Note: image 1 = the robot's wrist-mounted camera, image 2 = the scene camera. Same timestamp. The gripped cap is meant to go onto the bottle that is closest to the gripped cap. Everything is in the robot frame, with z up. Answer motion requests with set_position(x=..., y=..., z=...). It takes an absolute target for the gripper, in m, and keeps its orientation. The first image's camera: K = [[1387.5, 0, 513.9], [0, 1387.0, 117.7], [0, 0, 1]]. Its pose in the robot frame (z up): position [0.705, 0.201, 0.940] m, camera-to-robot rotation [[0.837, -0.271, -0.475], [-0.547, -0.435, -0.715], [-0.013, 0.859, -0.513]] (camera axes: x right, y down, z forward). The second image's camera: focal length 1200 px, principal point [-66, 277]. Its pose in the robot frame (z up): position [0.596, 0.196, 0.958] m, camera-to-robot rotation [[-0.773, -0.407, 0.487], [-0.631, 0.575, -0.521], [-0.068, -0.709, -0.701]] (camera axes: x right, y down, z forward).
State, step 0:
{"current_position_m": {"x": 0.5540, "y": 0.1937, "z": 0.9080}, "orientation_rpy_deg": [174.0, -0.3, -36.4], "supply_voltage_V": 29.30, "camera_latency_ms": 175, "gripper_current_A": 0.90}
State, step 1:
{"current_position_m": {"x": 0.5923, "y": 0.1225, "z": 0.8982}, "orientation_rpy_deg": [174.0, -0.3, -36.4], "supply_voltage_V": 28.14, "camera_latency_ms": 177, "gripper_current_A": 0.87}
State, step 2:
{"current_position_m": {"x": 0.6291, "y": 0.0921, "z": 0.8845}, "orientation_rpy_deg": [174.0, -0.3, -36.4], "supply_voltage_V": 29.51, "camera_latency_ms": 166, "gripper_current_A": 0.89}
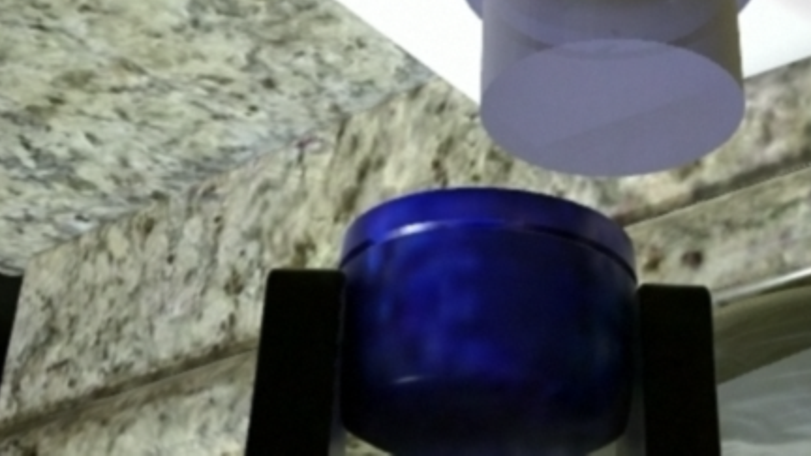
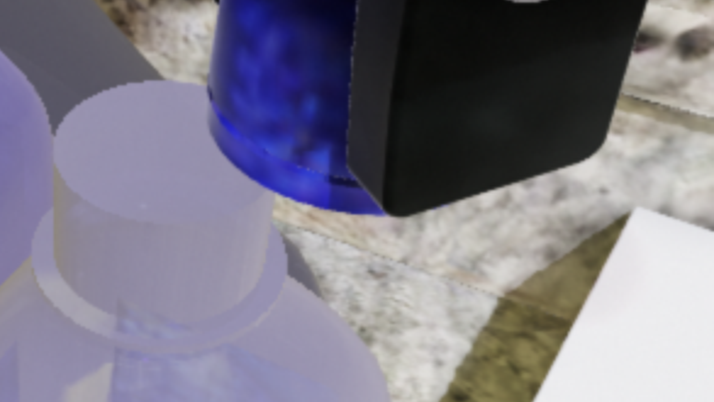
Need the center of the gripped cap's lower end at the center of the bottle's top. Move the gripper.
set_position(x=0.6476, y=0.0982, z=0.8763)

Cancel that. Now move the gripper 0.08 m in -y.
set_position(x=0.6291, y=0.0121, z=0.8845)

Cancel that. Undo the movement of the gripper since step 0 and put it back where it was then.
set_position(x=0.5540, y=0.1937, z=0.9080)
